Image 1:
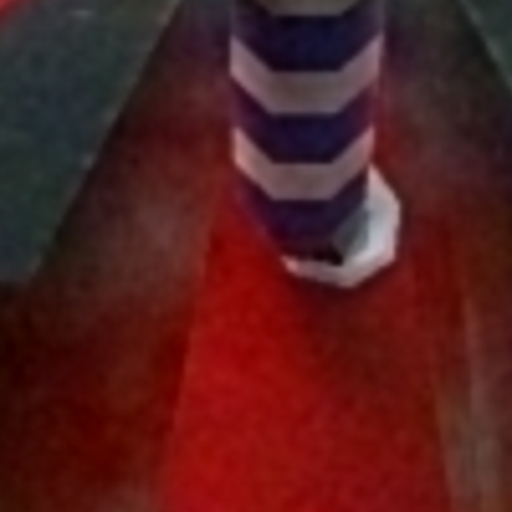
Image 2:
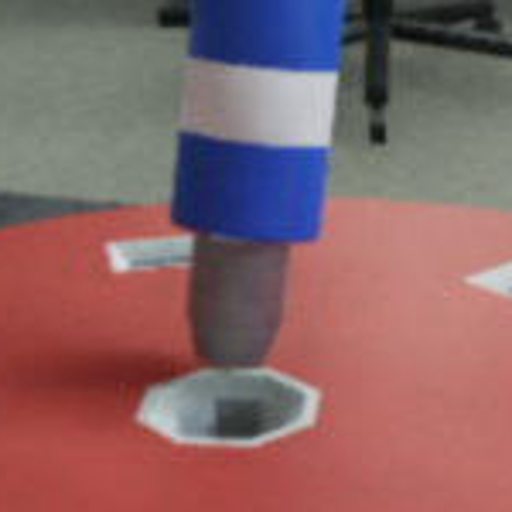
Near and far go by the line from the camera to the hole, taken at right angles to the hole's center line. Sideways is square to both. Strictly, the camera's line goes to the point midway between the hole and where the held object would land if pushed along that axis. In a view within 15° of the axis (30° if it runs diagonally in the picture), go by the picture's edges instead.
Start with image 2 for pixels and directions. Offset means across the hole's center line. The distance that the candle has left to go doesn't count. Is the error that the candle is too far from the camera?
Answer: Yes
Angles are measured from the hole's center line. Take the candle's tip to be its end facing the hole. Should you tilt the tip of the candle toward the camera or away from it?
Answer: away
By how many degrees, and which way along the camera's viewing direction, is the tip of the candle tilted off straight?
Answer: 10.3° toward the camera
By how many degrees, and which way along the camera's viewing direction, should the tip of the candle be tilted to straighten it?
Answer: 10.3° away from the camera
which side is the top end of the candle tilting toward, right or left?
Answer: right
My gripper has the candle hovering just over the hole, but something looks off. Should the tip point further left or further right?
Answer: Further right.
